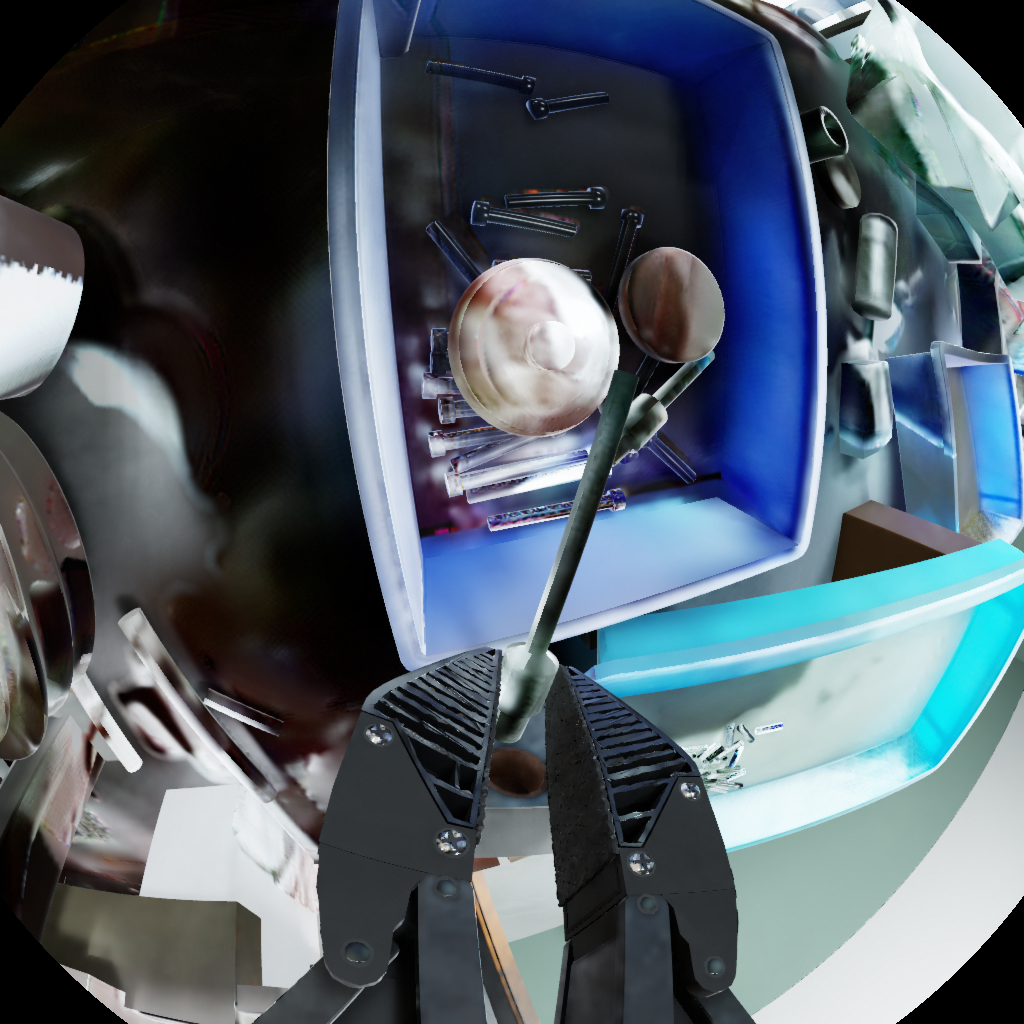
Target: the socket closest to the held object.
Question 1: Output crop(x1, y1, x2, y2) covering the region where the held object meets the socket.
crop(370, 530, 710, 870)
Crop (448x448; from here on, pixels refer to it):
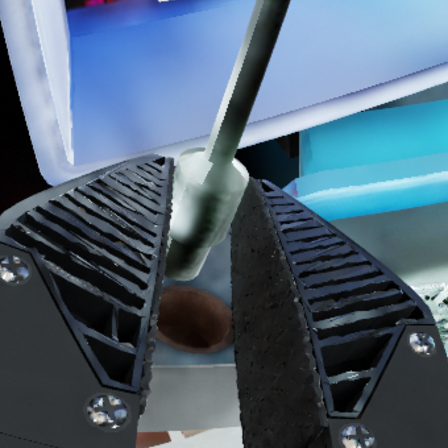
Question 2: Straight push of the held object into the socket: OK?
Not yet. Shift the held object 8 mm to the right and 8 mm toward the viewer. Then guide it straight in.
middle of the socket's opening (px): (190,317)
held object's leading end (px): (177,264)
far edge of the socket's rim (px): (199,293)
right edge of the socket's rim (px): (229,330)
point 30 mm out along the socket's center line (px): (228,225)
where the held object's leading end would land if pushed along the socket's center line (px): (168,287)
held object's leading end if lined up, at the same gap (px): (200,295)
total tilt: 2°
